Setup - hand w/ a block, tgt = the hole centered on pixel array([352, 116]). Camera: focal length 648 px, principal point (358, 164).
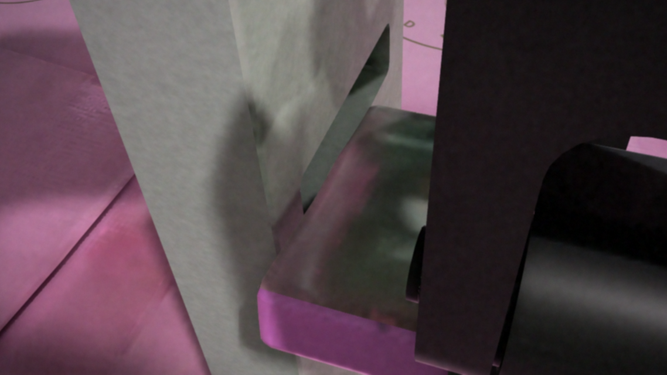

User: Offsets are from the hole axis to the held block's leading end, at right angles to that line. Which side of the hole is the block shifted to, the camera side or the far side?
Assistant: The camera side, 24 mm.
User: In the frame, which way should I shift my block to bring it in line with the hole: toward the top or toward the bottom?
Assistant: top
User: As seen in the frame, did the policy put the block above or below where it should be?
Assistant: Below
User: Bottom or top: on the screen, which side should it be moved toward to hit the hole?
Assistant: top
